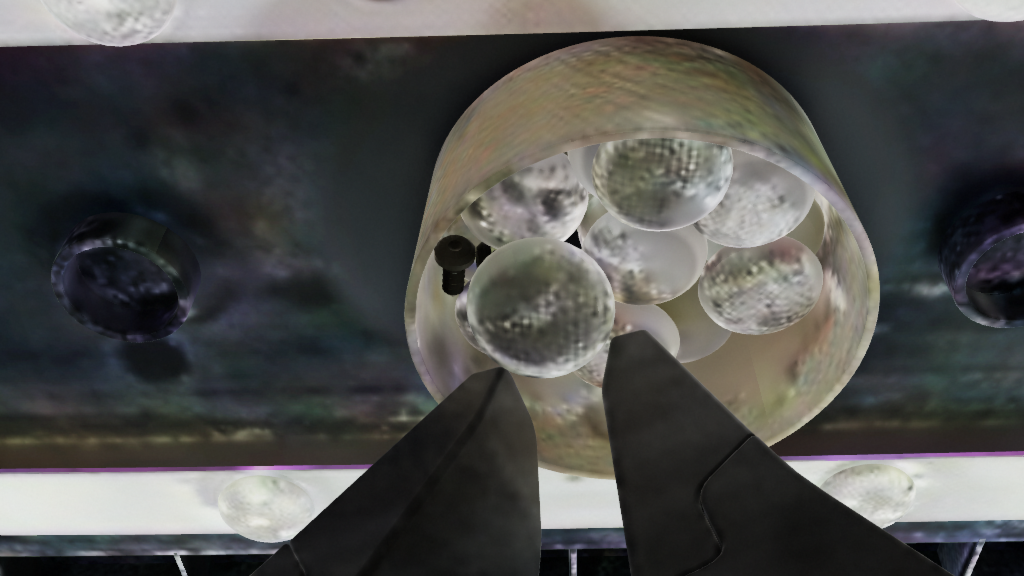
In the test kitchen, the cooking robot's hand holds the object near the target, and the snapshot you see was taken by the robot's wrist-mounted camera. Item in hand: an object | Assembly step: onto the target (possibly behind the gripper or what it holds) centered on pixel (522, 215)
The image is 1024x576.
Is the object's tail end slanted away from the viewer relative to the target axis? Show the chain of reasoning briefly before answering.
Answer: Leading end at [540, 305]
10 mm back along its center line: [532, 341]
If it were straight, that would be at [541, 372]
The difference has a component of 26.0 px toward the viewer
At about 7.32 px/mm, that's 26.0 / 7.32 = 3.6 mm
Its tail end leans asin(3.6 / 10) = 21° that way, so its leading end points away from the viewer
Answer: no

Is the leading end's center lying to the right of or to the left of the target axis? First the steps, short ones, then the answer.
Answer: Leading end at [540, 305], target at [522, 215]
Gap along the axis ≈ 15.3 mm
Pushed straight on, it lands at [540, 219]
Its miss has a component of 17.9 px to the right
Scale that way ≈ 8.52 px/mm
Offset = 17.9 / 8.52 = 2.1 mm
Answer: right

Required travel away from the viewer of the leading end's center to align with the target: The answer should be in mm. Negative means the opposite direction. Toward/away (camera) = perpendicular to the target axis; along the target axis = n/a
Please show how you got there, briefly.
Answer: Leading end at [540, 305], target at [522, 215]
Gap along the axis ≈ 15.3 mm
Pushed straight on, it lands at [540, 219]
Its miss has a component of 4.0 px away from the viewer
Scale that way ≈ 6.86 px/mm
Offset = 4.0 / 6.86 = 0.6 mm
Answer: -0.6

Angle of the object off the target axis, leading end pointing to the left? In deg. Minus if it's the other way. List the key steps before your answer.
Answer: Leading end at [540, 305]
10 mm back along its center line: [532, 341]
If it were straight, that would be at [541, 372]
The difference has a component of 9.4 px to the left
At about 10.18 px/mm, that's 9.4 / 10.18 = 0.9 mm
Its tail end leans asin(0.9 / 10) = 5° that way, so its leading end points to the right
Answer: -5
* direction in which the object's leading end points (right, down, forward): [0.11, -0.33, 0.94]
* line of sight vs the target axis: 36°
